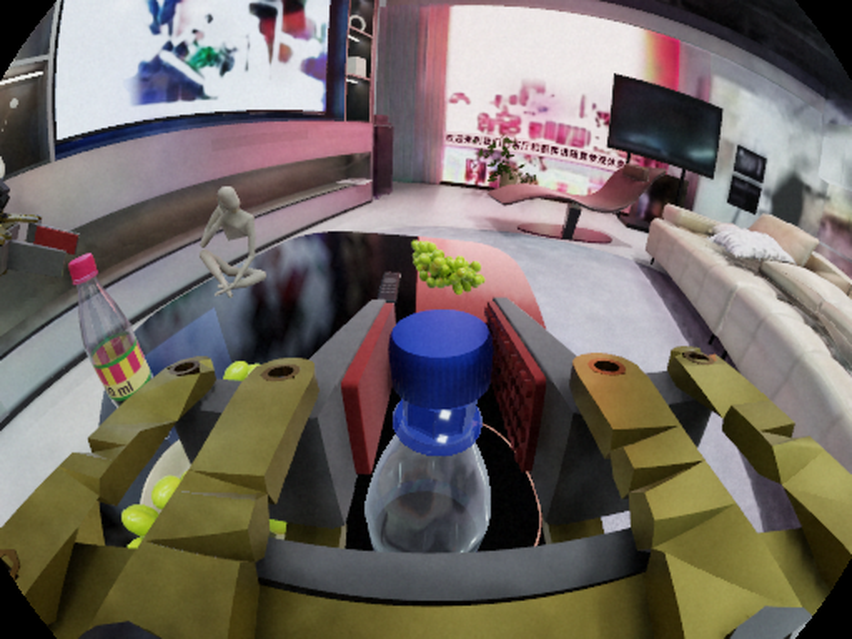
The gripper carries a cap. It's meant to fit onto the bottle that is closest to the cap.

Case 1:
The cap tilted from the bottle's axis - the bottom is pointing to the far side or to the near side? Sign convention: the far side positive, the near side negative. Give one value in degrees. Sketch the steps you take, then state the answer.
If it were straight, the cap would be seen about 50° from end-on
It's seen about 53° from end-on
Its top leans 53 - 50 = 3° to the far side, so its bottom points to the near side
Answer: -3
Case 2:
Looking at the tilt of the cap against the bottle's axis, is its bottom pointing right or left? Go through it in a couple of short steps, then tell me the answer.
Bottom at (441, 376)
10 mm back along its center line: (440, 348)
If it were straight, that would be at (443, 349)
The difference has a component of 3.1 px left
At about 3.47 px/mm, that's 3.1 / 3.47 = 0.9 mm
Its top leans asin(0.9 / 10) = 5° that way, so its bottom points right
Answer: Right
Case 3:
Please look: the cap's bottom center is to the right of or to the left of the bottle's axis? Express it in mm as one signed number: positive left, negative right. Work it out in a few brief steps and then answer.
Bottom at (441, 376), bottle at (440, 385)
Gap along the axis ≈ 6.2 mm
Pushed straight on, it lands at (439, 391)
Its miss has a component of 0.5 px left
Scale that way ≈ 3.13 px/mm
Offset = 0.5 / 3.13 = 0.2 mm
Answer: 0.2
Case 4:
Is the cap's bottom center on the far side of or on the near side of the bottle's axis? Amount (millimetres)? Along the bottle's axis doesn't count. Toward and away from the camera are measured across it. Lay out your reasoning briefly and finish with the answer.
Bottom at (441, 376), bottle at (440, 385)
Gap along the axis ≈ 6.2 mm
Pushed straight on, it lands at (439, 391)
Its miss has a component of 6.1 px to the near side
Scale that way ≈ 2.1 px/mm
Offset = 6.1 / 2.1 = 2.9 mm
Answer: 2.9 mm to the near side
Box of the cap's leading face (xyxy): [391, 349, 491, 409]
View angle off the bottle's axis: 48°
